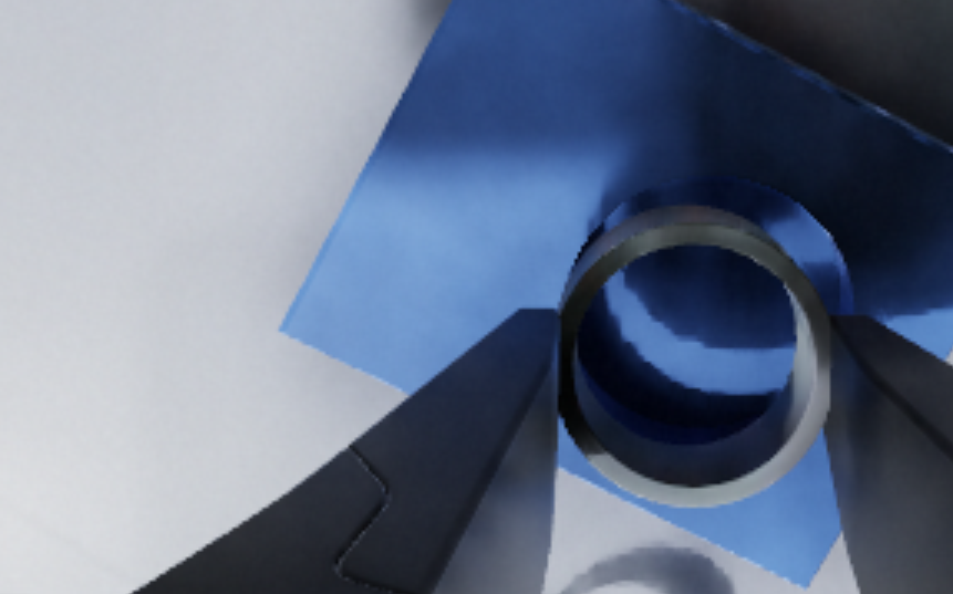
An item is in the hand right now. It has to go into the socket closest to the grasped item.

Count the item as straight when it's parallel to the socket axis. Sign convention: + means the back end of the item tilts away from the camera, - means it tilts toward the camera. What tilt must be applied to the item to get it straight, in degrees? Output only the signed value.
+8
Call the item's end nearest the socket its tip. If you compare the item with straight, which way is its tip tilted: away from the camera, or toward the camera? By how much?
Away from the camera, 8 degrees
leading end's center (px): (686, 334)
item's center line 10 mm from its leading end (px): (694, 364)
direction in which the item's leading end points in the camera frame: [0.00, -0.01, 1.00]
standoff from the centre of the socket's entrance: 3.0 mm
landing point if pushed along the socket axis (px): (683, 323)
